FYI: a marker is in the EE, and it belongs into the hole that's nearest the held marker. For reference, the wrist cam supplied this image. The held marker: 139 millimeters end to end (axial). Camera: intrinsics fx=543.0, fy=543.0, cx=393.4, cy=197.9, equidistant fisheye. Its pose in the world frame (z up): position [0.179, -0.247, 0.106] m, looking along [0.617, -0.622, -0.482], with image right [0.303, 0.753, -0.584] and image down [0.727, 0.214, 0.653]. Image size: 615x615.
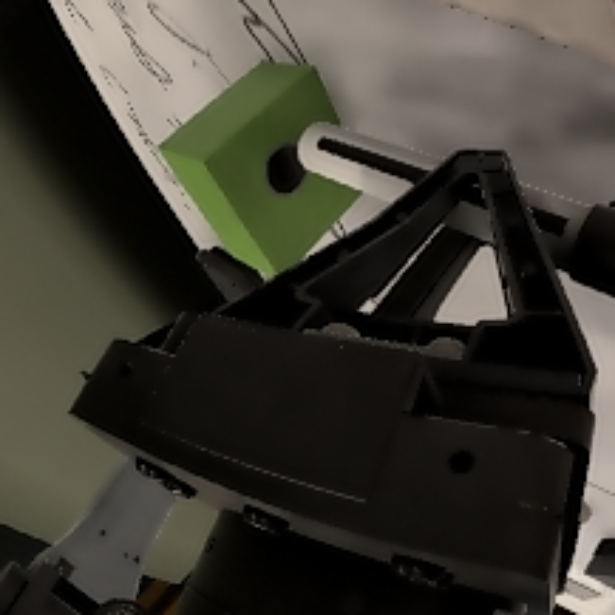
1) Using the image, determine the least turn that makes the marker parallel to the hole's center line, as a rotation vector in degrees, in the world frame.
[-3, 0, 4]
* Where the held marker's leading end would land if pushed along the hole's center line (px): [293, 140]
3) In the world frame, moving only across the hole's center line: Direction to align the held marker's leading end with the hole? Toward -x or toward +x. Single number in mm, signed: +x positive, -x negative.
6.6
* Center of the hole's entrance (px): [286, 169]
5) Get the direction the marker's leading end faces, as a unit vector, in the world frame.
[-0.06, -1.00, -0.05]
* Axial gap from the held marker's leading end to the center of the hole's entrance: 11.5 mm
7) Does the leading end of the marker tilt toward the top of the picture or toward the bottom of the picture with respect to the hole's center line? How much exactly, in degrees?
4° up
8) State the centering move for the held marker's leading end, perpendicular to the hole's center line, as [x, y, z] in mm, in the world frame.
[6.6, 0.0, 7.9]
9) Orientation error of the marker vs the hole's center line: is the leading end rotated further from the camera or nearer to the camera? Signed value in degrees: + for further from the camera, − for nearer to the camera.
-1
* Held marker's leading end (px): [315, 145]
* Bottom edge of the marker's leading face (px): [307, 169]
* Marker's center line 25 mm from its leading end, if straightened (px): [368, 157]
